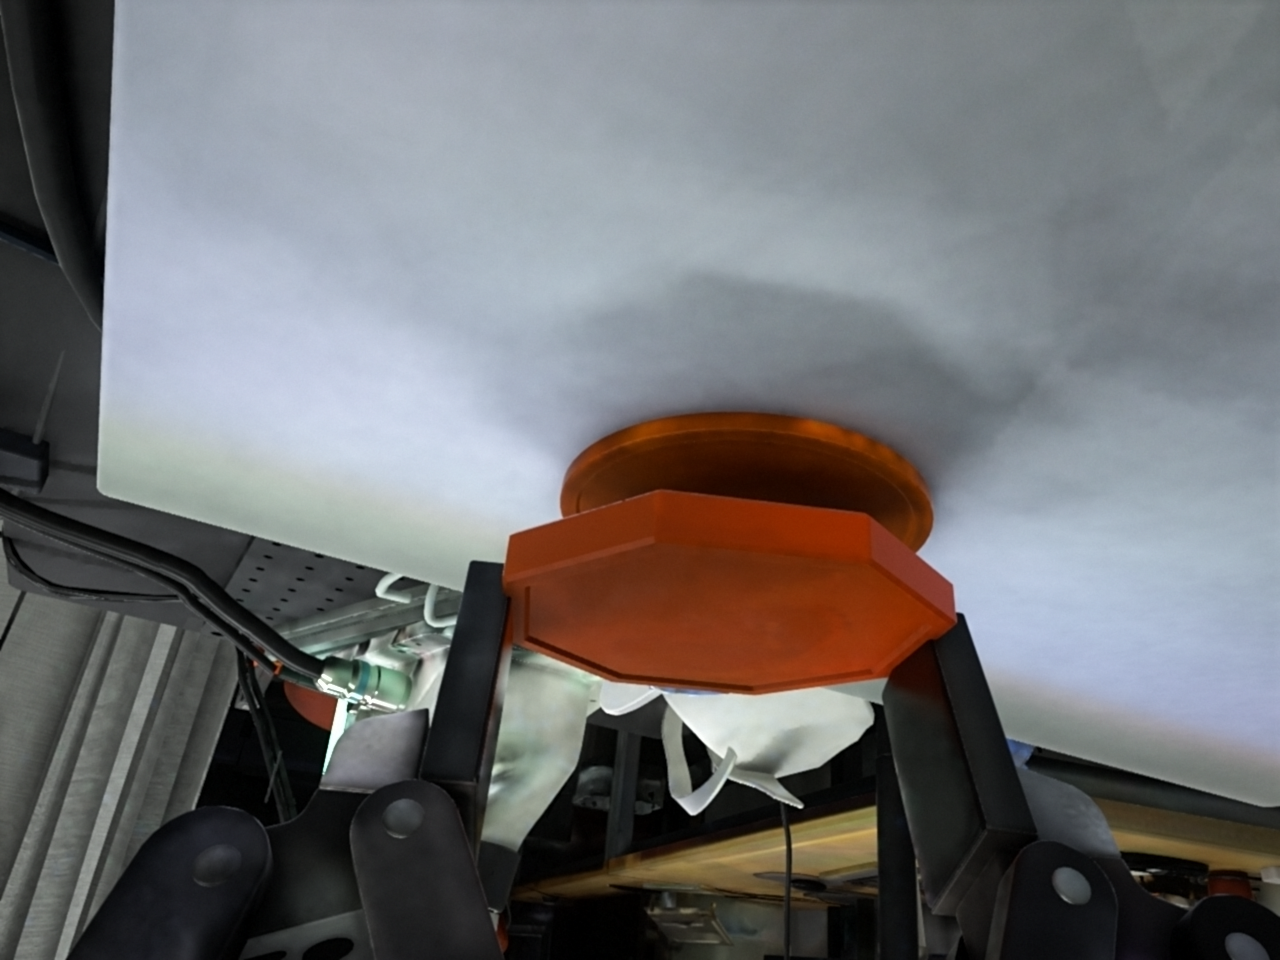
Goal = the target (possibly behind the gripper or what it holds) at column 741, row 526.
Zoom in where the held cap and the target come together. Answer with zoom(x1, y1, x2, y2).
zoom(390, 100, 1180, 890)
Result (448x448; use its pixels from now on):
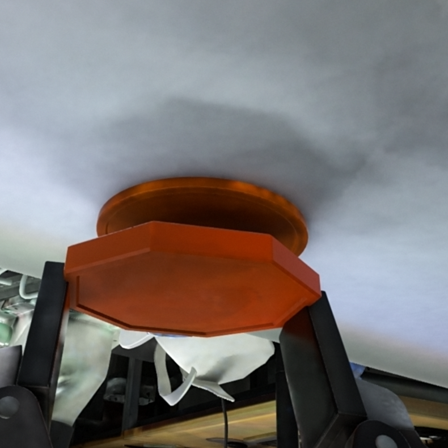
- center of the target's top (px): (199, 241)
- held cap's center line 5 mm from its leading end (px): (184, 295)
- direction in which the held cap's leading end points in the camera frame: [0.08, -0.88, 0.48]
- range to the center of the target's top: 16.8 cm
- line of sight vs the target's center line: 64°
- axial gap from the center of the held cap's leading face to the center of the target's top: 19.3 mm
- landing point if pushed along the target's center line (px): (189, 215)
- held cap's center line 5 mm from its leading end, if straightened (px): (184, 295)

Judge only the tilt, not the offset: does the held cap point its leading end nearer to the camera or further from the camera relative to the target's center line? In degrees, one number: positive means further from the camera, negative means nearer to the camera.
0

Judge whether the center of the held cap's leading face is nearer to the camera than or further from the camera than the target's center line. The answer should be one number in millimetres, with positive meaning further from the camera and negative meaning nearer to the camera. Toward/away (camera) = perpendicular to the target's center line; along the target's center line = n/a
-17.0

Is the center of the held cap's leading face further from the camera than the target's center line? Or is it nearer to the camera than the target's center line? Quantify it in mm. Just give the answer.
nearer, 17.0 mm

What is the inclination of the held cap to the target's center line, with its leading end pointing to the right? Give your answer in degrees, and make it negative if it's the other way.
-1

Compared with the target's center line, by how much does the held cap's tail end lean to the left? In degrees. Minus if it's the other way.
-1
